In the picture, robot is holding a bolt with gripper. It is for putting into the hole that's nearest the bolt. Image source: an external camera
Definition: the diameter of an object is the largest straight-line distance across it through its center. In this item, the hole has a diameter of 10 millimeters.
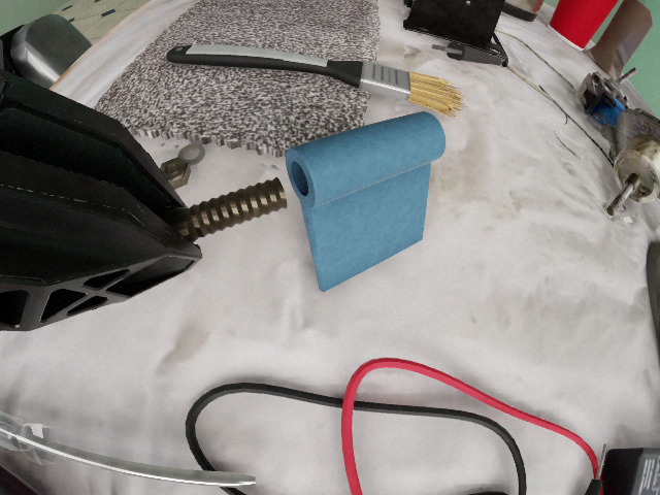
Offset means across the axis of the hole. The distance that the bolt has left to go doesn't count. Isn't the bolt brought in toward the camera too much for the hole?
Yes
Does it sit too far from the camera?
No.
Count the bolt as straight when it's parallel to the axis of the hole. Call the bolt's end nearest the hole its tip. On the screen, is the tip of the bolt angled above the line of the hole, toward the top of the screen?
No
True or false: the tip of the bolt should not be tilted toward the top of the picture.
False
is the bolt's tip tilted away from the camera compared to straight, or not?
no
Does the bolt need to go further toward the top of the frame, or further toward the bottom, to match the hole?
Further toward the top
